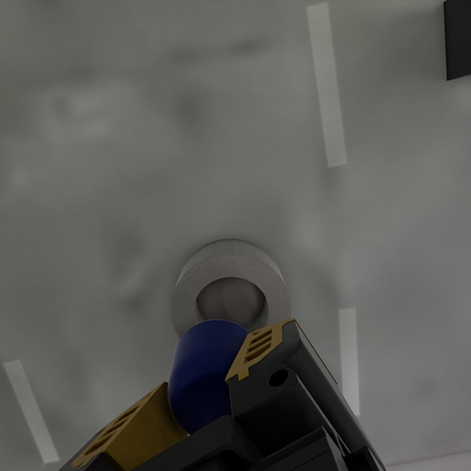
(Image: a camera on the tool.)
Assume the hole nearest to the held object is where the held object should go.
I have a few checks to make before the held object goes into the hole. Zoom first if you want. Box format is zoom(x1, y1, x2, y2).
zoom(140, 210, 340, 410)
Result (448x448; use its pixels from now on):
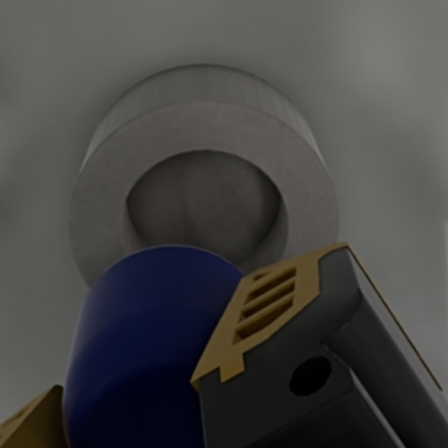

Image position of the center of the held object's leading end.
(172, 325)

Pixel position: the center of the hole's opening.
(204, 228)

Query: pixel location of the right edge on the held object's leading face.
(263, 324)

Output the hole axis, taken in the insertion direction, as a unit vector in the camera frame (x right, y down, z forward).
[-0.02, -0.26, 0.97]

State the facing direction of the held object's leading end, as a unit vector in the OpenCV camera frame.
[-0.05, -0.25, 0.97]

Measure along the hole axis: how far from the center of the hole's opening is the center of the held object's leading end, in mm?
26.0 mm

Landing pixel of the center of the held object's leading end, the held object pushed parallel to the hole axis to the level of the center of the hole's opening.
(175, 268)

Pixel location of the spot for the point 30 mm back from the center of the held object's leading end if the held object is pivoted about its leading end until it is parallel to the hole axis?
(167, 414)

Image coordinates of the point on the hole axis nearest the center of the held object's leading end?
(205, 281)

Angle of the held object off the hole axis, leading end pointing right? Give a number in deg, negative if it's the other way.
-2

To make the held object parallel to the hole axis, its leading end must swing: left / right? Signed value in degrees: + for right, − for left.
+2

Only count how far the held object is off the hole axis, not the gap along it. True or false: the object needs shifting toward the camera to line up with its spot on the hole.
True

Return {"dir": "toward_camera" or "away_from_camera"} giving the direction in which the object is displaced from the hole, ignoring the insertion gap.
{"dir": "away_from_camera"}
